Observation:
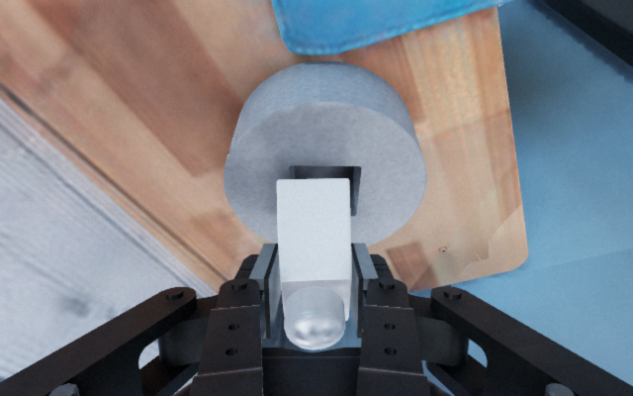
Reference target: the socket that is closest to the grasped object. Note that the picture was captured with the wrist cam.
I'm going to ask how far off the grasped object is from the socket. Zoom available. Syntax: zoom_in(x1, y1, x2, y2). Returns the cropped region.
zoom_in(80, 46, 430, 396)
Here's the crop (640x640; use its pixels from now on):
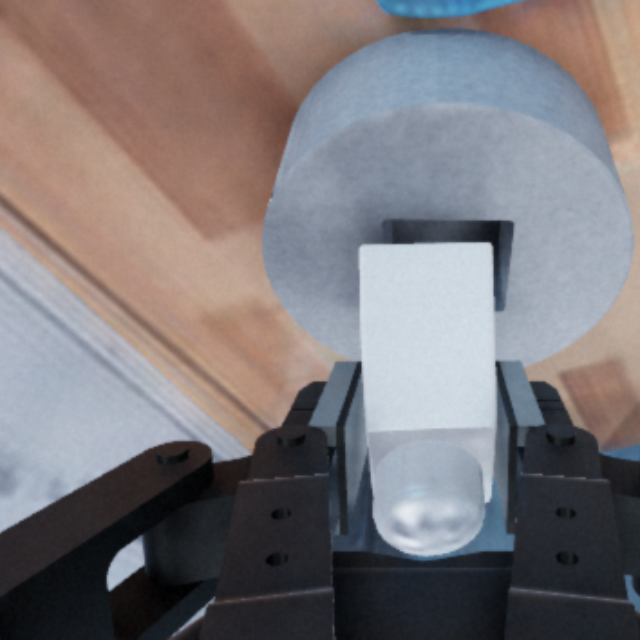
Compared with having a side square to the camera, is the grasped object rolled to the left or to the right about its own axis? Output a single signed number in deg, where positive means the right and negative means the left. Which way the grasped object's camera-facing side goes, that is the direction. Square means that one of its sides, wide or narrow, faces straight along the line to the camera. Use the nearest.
-2
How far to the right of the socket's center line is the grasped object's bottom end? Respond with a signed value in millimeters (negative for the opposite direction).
-5.4
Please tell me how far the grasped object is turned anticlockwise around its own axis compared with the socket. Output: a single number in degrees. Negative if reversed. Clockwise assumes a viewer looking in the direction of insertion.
+2
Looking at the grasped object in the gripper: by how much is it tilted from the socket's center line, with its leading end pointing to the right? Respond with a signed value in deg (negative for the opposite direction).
-1
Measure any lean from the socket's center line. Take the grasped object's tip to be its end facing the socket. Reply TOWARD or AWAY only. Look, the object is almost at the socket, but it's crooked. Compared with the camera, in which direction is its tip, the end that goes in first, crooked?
AWAY
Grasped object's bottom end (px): (427, 293)
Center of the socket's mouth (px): (447, 268)
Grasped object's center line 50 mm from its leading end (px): (426, 441)
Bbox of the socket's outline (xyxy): [381, 219, 515, 312]
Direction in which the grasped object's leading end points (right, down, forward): [0.00, -0.63, 0.78]
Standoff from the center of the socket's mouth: 9.6 mm
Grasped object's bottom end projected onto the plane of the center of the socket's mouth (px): (428, 269)
